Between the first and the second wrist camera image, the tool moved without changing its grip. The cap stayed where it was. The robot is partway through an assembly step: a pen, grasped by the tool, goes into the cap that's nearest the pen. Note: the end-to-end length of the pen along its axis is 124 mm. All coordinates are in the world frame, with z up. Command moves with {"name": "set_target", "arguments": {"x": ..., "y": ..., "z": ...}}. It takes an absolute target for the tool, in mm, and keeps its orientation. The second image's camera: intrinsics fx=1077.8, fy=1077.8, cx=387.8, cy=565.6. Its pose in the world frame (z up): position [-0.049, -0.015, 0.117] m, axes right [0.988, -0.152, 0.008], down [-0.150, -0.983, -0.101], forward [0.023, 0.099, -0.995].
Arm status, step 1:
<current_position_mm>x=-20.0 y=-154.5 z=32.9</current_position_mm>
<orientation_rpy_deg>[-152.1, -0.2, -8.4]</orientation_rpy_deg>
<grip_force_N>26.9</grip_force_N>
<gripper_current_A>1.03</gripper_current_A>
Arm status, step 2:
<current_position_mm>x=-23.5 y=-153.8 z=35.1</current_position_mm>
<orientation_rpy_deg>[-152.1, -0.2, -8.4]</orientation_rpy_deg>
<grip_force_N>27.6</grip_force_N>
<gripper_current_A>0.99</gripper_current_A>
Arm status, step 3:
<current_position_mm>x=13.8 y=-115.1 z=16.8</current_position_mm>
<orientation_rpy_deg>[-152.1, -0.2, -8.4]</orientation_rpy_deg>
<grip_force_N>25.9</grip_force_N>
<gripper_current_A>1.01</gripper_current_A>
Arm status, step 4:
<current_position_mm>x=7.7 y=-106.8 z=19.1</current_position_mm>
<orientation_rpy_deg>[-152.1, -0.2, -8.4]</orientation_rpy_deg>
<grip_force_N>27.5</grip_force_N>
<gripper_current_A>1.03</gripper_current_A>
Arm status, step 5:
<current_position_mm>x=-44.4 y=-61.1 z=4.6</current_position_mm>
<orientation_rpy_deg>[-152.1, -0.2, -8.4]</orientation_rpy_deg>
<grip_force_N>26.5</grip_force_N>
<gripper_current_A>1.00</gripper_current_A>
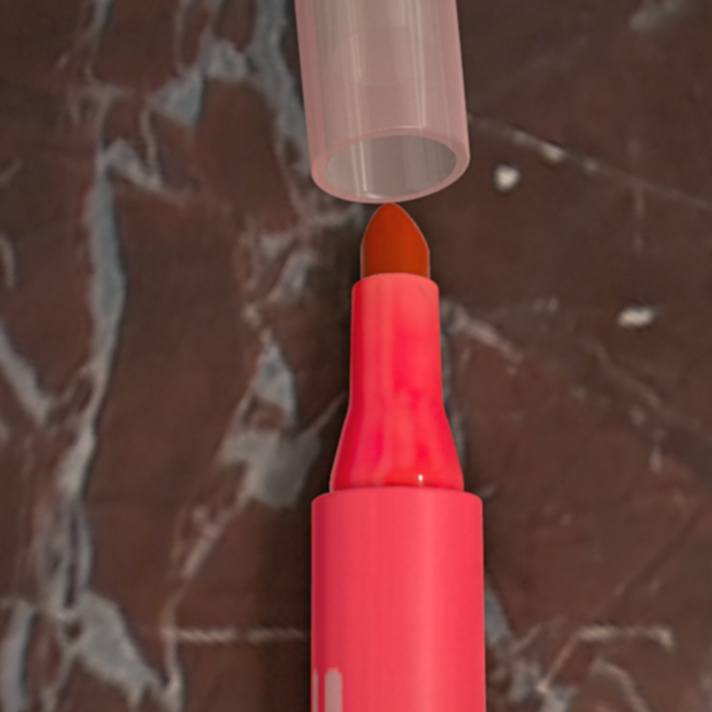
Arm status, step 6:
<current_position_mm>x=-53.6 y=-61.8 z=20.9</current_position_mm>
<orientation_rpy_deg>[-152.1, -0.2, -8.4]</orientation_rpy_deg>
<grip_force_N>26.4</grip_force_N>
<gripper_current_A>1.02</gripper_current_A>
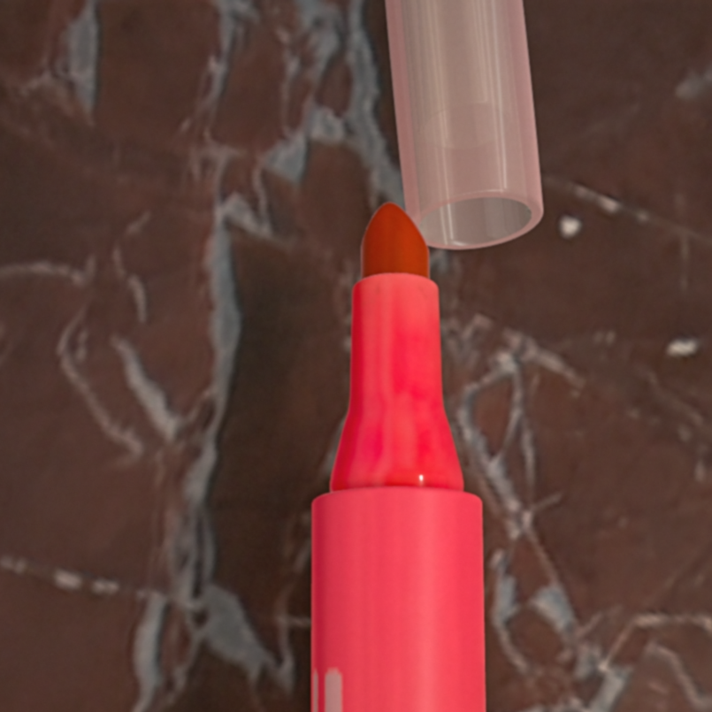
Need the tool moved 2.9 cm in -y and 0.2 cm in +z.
{"name": "set_target", "arguments": {"x": -53.6, "y": -90.8, "z": 22.9}}
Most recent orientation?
[-152.1, -0.2, -8.4]
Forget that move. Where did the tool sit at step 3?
x=13.8 y=-115.1 z=16.8
